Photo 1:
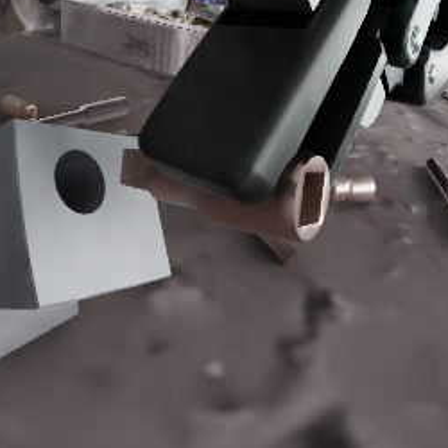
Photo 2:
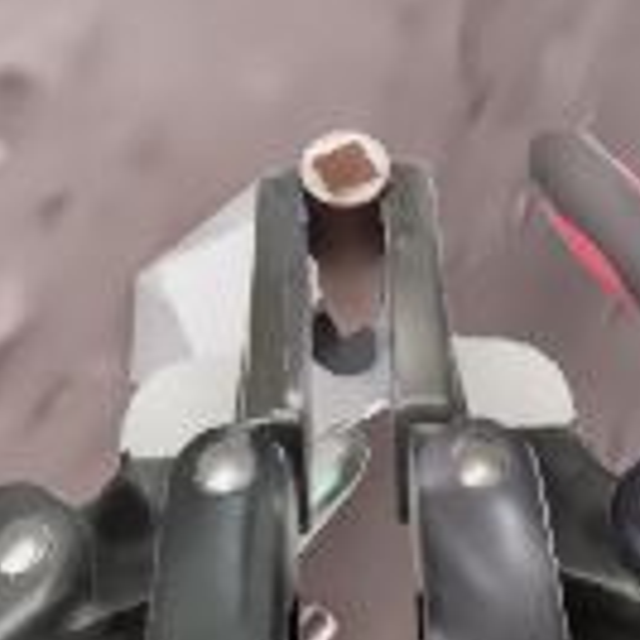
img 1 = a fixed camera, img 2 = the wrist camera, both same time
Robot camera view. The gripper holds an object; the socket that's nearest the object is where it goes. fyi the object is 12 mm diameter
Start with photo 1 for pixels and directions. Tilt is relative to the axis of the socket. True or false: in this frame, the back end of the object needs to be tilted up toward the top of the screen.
True
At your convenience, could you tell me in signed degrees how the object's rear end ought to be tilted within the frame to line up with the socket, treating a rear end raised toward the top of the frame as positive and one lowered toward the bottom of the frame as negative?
+20°
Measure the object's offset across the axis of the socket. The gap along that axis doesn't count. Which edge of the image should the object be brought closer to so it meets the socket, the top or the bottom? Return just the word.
top
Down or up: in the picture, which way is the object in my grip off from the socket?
down
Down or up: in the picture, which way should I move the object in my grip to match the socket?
up
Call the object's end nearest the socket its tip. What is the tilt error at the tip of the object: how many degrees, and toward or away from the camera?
11° away from the camera
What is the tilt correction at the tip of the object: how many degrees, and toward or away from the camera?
11° toward the camera
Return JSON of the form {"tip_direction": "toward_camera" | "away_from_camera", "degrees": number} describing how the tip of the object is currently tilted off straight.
{"tip_direction": "away_from_camera", "degrees": 11}
